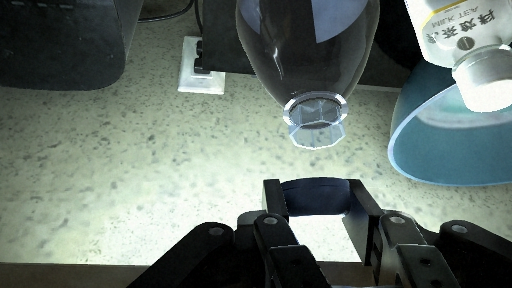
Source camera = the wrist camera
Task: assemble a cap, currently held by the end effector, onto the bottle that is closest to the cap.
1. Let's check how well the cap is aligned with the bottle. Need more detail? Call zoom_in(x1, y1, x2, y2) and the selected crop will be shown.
zoom_in(190, 110, 350, 270)
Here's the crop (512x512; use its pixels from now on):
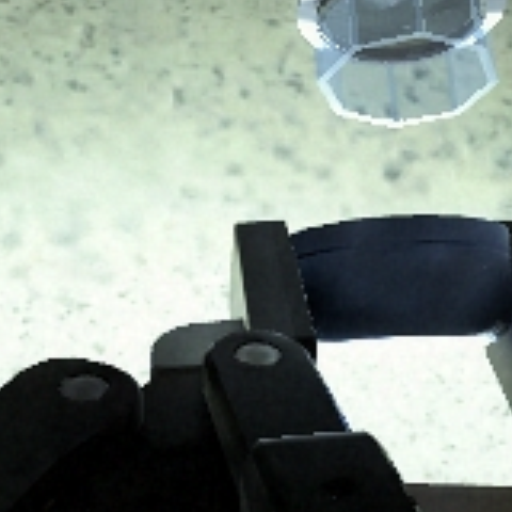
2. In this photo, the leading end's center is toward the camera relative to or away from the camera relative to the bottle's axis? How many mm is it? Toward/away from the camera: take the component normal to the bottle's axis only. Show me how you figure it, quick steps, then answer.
Leading end at (391, 237), bottle at (408, 83)
Gap along the axis ≈ 23.9 mm
Pushed straight on, it lands at (379, 91)
Its miss has a component of 6.1 px away from the camera
Scale that way ≈ 3.44 px/mm
Offset = 6.1 / 3.44 = 1.8 mm
=> 1.8 mm away
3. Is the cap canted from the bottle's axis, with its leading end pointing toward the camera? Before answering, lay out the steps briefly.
If it were straight, the cap would be seen about 66° from end-on
It's seen about 80° from end-on
Its rear end leans 80 - 66 = 14° away from the camera, so its leading end points toward the camera
=> yes
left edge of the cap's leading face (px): (276, 245)
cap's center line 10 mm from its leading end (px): (396, 309)
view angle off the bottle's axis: 59°
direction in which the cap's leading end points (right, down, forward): [-0.03, -0.96, 0.29]
